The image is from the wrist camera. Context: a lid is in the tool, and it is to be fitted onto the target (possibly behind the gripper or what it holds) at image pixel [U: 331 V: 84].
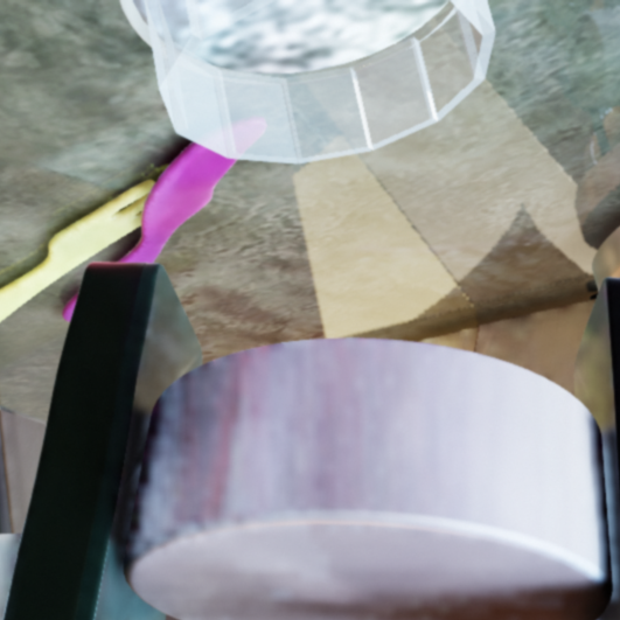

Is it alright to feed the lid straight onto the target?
Not yet. Swing the lid's back end 14° to the right and 16° away from the viewer, pivoting on its leading end. Shift the lid 3.3 mm to the right and 2.2 mm away from the viewer. Then push it straight on.

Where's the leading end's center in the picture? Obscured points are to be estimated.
(376, 448)

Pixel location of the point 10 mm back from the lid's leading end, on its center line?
(370, 548)

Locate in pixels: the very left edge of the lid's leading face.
(160, 447)

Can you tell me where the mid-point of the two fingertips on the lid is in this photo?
(382, 302)

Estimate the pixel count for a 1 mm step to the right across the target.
9.1

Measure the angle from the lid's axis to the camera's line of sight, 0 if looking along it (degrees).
66

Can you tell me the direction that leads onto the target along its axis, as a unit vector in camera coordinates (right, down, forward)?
[-0.21, -0.94, 0.26]

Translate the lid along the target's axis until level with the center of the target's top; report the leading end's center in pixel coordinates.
(299, 79)
